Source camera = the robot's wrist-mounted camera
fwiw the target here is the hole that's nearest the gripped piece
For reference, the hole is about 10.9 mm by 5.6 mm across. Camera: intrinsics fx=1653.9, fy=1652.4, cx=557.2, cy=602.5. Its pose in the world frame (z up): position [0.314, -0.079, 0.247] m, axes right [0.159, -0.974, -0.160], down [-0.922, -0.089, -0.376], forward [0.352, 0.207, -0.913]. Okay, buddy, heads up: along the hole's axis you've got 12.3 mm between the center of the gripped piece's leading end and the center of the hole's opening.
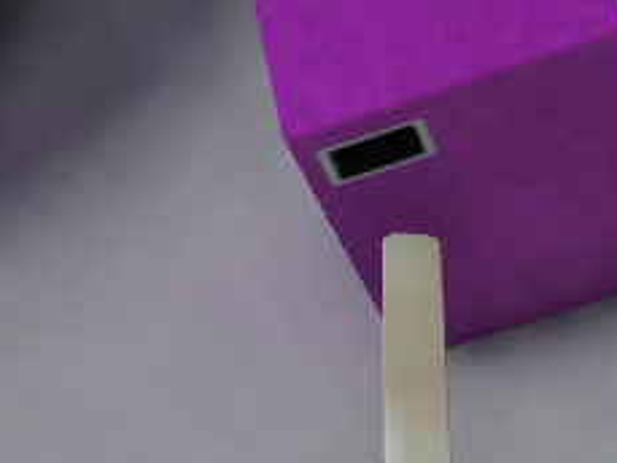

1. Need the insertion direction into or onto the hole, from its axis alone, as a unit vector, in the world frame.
[0.92, 0.38, 0.00]
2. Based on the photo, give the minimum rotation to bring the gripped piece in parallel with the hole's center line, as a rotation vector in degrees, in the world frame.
[7, -17, 5]
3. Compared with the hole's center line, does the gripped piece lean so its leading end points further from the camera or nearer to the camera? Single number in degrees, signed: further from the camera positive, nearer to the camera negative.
18
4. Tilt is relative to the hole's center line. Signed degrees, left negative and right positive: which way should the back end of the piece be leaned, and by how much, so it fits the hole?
+7°
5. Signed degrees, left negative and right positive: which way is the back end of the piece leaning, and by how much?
-7°
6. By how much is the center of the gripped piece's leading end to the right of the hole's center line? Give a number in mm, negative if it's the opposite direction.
1.6
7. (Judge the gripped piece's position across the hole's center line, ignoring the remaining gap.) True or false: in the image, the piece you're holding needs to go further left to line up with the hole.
True
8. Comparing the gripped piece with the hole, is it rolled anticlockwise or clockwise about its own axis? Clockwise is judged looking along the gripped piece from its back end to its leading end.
clockwise
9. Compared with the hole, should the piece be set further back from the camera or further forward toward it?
Further forward
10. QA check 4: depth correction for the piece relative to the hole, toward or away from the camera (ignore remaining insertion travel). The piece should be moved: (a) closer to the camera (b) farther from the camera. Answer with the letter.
a
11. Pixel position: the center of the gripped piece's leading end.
(411, 237)
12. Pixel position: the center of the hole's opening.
(376, 152)
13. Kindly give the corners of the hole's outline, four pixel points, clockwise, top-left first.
(326, 152), (413, 123), (426, 153), (341, 180)
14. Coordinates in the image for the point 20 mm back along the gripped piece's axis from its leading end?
(414, 348)
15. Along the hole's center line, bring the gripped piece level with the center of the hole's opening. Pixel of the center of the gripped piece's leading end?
(391, 156)
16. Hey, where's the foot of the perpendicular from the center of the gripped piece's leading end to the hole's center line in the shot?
(396, 234)
